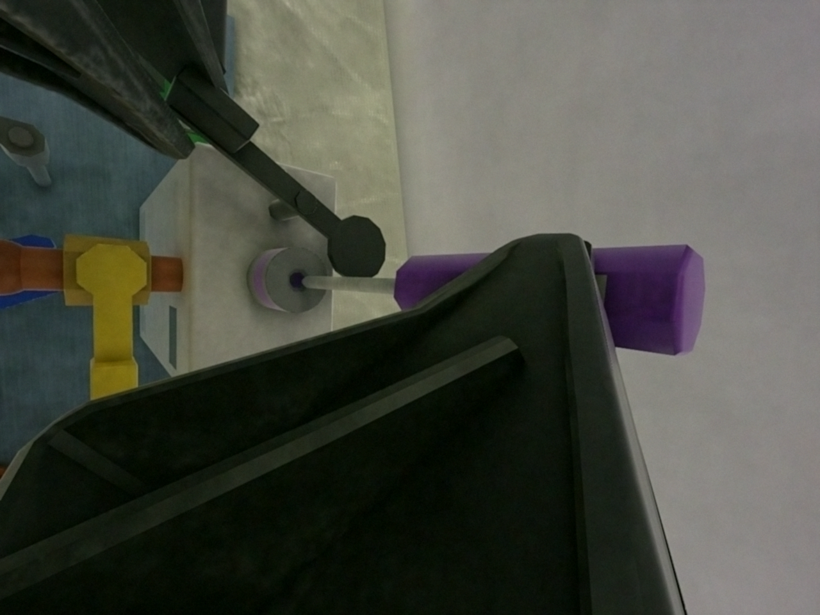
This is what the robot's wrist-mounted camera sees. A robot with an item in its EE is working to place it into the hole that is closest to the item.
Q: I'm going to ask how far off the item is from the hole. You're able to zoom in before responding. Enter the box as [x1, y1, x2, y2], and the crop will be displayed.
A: [260, 230, 360, 330]
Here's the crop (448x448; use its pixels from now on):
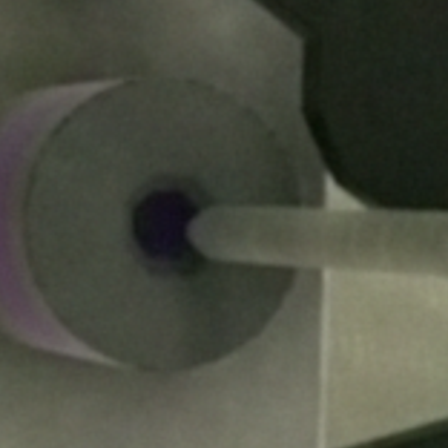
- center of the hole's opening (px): (173, 225)
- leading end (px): (199, 231)
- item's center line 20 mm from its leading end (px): (303, 237)
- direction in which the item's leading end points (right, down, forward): [-0.67, -0.08, 0.74]
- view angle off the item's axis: 26°
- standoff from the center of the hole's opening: 0.9 mm
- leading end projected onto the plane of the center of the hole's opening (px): (195, 231)
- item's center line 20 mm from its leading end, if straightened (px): (301, 237)
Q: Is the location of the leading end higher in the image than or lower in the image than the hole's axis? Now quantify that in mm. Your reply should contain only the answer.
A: 0.5 mm lower
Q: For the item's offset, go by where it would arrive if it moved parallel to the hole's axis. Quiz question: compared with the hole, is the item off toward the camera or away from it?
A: Away from it
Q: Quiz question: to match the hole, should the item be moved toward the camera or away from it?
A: Toward it
